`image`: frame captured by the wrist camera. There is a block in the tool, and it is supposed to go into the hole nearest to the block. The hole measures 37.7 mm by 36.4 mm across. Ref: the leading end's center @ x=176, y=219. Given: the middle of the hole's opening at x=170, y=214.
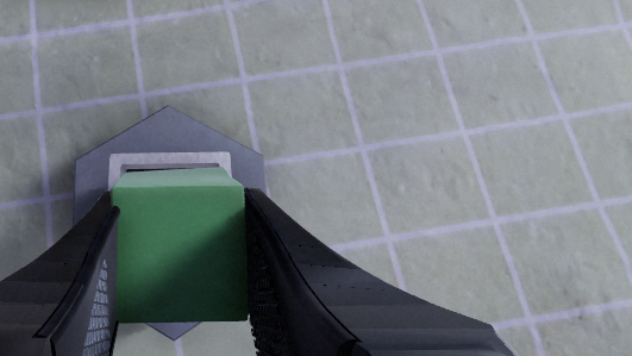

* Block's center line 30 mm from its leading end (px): x=178, y=248
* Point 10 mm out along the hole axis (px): x=171, y=215

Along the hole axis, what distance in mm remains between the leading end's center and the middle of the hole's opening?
Can't tell exactly when looking along the axis: roughly 2 to 18 mm. A look from the side would help.
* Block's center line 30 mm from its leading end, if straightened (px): x=180, y=224
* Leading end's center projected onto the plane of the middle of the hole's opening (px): x=175, y=218

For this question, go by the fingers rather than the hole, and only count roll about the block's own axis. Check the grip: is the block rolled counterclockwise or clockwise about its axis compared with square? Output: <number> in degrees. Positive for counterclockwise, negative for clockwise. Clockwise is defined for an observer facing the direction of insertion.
2

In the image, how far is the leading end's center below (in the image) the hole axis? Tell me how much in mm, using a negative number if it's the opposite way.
1.4

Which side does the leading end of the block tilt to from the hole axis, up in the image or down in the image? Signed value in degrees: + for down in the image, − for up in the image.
-12

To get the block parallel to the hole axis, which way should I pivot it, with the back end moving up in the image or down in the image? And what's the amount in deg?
Up, 12°

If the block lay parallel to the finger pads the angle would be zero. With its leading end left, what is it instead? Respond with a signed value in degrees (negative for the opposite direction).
1

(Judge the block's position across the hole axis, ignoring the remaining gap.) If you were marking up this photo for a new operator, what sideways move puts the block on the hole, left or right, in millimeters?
Left, 1.7 mm

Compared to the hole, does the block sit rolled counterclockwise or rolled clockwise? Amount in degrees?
Counterclockwise, 2°
